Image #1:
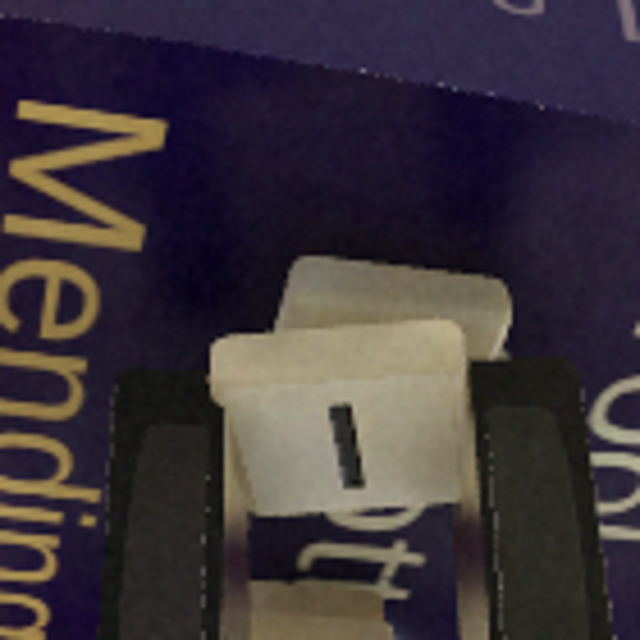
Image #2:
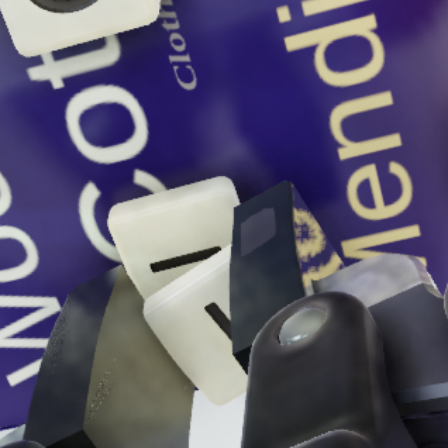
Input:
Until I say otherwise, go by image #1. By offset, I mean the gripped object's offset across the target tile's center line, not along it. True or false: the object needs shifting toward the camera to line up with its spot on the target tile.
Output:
False
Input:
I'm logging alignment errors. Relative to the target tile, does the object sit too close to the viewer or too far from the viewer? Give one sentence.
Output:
It sits too close to the viewer.
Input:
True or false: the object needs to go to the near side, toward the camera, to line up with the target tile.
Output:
False
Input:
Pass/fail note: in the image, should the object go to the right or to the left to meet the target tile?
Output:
To the right
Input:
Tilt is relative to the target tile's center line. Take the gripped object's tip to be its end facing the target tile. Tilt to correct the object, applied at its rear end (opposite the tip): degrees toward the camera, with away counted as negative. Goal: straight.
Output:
4°
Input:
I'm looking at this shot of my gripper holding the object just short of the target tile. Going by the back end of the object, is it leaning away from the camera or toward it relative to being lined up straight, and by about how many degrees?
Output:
Away from the camera, 4°
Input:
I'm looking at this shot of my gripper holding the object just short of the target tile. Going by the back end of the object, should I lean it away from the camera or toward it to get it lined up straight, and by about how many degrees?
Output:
Toward the camera, 4°
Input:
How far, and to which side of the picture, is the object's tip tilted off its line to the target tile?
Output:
3° to the right
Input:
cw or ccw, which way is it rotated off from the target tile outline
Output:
ccw
